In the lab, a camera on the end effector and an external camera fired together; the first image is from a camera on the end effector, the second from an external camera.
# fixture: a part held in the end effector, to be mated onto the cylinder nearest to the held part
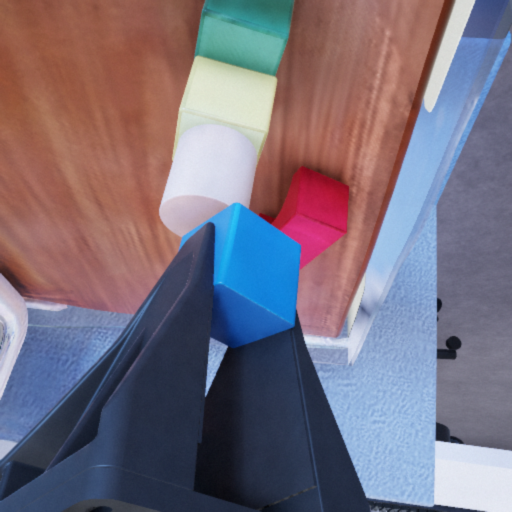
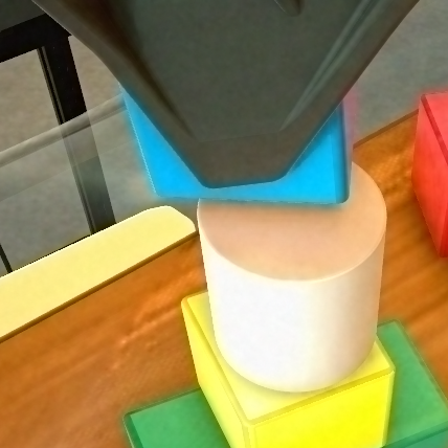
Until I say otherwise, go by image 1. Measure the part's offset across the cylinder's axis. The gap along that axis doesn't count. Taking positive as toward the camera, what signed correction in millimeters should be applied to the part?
+1.6 mm
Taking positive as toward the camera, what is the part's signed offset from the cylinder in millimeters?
-1.6 mm
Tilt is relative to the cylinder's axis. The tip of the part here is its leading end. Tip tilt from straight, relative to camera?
5° away from the camera.
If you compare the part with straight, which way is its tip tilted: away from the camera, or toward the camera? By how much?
Away from the camera, 5 degrees
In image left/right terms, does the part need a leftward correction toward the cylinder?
Yes
